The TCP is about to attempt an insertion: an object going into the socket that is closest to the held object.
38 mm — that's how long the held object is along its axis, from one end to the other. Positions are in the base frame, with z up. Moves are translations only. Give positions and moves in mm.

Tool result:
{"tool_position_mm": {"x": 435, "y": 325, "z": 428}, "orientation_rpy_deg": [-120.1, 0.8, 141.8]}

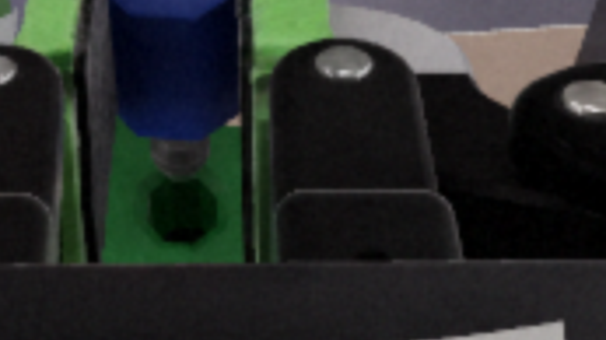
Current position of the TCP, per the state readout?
{"x": 435, "y": 325, "z": 428}
